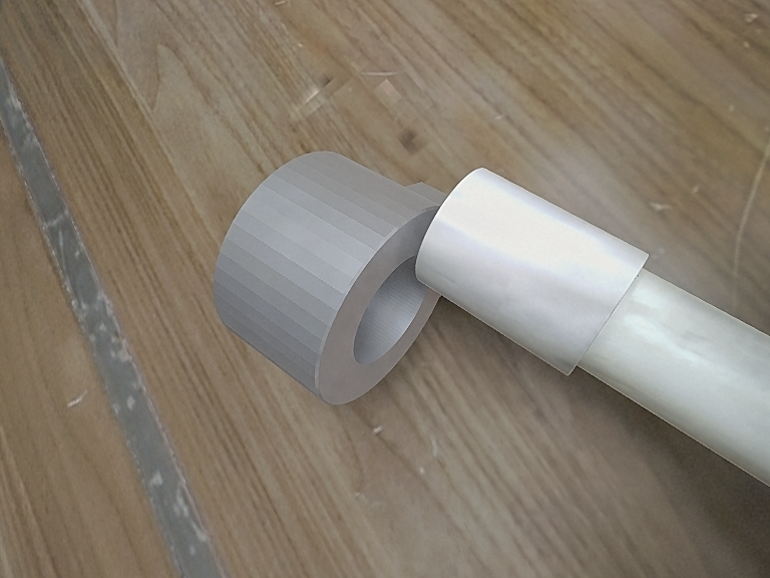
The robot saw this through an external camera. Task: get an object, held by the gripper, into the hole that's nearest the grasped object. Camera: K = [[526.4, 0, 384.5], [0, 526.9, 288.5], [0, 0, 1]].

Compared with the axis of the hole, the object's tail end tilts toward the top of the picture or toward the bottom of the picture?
down

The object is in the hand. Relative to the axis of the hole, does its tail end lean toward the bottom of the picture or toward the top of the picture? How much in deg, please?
down, 2°

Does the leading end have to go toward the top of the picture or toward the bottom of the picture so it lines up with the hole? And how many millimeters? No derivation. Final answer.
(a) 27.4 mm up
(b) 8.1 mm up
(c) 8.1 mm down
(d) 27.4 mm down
d

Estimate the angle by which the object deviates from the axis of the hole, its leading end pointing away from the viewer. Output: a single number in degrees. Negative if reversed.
-3
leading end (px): [452, 226]
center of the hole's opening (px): [394, 310]
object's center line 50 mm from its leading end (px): [631, 330]
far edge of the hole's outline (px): [414, 316]
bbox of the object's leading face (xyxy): [414, 167, 488, 280]
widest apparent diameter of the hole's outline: 127 px
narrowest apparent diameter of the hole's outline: 46 px
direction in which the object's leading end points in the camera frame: [-0.78, -0.52, 0.33]
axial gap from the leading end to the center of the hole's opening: 3.8 mm
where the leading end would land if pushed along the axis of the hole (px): [440, 220]
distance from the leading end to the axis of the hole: 27.7 mm
